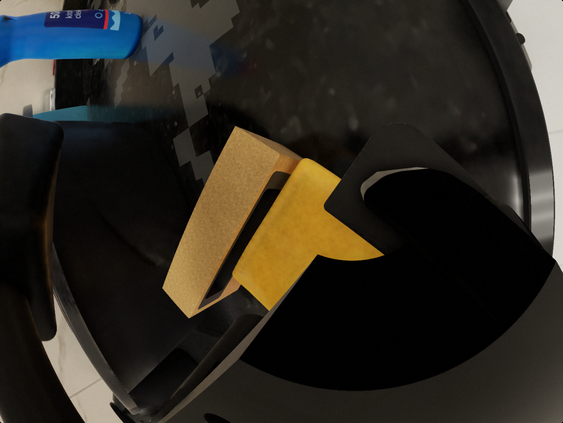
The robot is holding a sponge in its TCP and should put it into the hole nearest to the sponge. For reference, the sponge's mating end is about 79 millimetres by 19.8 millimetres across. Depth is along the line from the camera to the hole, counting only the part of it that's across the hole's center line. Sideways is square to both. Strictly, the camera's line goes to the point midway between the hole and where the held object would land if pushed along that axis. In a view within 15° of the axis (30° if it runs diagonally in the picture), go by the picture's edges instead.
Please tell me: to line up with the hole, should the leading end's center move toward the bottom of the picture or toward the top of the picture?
Down

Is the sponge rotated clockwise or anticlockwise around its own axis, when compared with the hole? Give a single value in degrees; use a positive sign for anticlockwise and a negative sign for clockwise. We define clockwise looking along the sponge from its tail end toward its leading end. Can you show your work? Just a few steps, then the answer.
Across its leading end, its midline runs from (238, 269) to (307, 159)
Matched to the hole, that would run from (239, 269) to (307, 159)
So it's rolled about 1° clockwise
=> -1

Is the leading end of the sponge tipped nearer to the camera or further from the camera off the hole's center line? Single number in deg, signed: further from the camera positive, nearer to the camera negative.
3

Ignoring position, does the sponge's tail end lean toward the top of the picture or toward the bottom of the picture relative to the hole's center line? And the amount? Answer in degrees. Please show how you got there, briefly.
Leading end at (270, 219)
30 mm back along its center line: (312, 254)
If it were straight, that would be at (313, 253)
The difference has a component of 1.6 px toward the bottom of the picture
At about 1.92 px/mm, that's 1.6 / 1.92 = 0.8 mm
Its tail end leans asin(0.8 / 30) = 2° that way, so its leading end points toward the top of the picture
=> 2 degrees down
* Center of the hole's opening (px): (240, 248)
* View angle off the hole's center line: 71 degrees
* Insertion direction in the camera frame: [-0.76, -0.58, 0.29]
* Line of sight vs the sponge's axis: 69 degrees
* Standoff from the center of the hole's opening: 3.1 mm
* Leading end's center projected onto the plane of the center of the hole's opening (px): (265, 216)
